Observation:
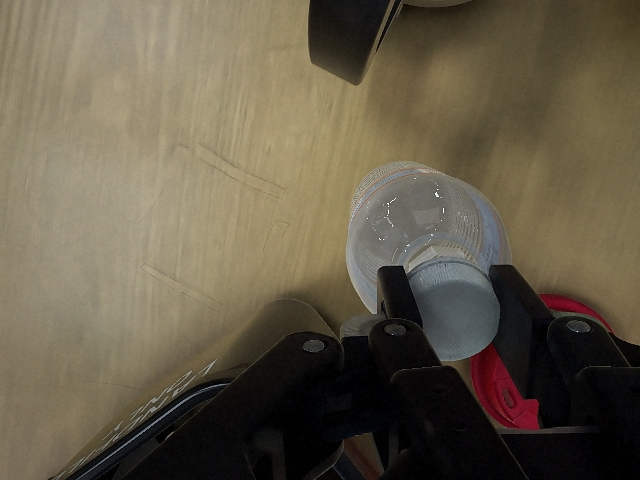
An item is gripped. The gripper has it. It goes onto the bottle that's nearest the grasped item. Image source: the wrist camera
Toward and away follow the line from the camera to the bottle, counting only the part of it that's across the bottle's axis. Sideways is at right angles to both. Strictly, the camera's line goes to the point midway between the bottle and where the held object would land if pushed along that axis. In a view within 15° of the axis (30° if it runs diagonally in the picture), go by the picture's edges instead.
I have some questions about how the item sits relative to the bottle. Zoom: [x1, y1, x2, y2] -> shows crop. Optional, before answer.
[330, 200, 500, 370]
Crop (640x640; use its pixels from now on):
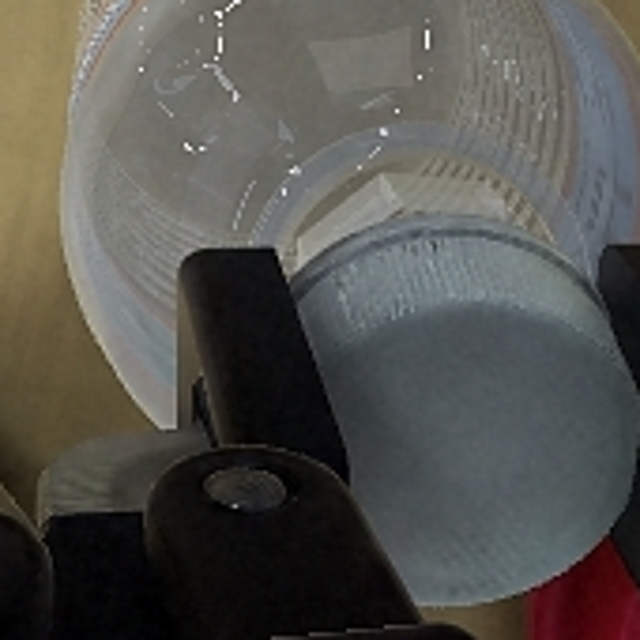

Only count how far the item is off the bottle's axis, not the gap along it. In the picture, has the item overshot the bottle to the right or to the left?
It has overshot to the left.

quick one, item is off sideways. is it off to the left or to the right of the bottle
to the left

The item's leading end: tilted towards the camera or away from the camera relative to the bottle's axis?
towards

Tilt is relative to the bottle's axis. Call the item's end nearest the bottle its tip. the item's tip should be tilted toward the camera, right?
no

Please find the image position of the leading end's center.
(429,374)

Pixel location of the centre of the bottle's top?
(433,324)

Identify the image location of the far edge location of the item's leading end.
(507,505)

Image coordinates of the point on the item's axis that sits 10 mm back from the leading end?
(453,444)

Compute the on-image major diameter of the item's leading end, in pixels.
373

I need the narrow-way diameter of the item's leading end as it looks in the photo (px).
309

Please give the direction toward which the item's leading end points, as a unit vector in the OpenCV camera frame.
[0.01, -0.43, 0.90]

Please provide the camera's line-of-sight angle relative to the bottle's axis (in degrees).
17

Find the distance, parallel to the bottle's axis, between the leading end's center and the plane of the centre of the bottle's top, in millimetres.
11.4 mm

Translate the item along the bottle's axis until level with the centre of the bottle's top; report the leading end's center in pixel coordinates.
(408,336)

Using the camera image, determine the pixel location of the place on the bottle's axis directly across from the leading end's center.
(455,361)
